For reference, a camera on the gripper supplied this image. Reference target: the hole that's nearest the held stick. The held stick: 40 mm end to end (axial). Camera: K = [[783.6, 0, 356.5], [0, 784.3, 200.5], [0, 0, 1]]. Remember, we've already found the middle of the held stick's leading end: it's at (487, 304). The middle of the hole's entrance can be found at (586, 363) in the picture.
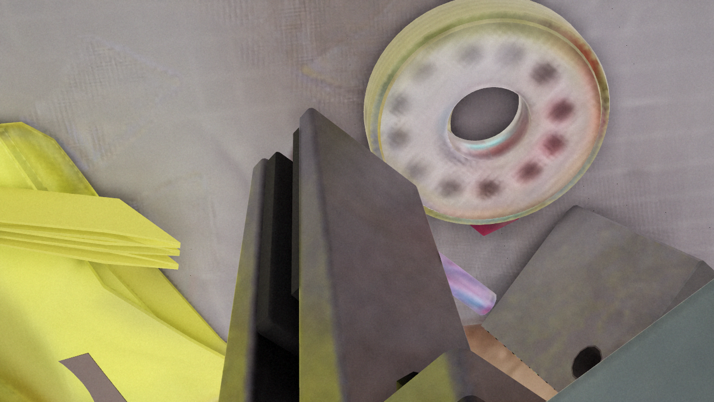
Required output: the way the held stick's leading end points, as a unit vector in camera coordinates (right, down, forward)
[0.75, 0.55, 0.37]
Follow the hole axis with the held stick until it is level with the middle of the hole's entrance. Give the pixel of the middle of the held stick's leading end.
(569, 364)
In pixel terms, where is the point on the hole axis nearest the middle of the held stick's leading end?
(503, 301)
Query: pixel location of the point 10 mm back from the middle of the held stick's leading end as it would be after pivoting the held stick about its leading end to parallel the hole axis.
(456, 281)
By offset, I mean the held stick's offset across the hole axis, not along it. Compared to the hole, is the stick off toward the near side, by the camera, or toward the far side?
Toward the far side, 4.2 mm.
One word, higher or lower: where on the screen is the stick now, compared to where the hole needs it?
lower
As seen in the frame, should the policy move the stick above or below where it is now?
Above
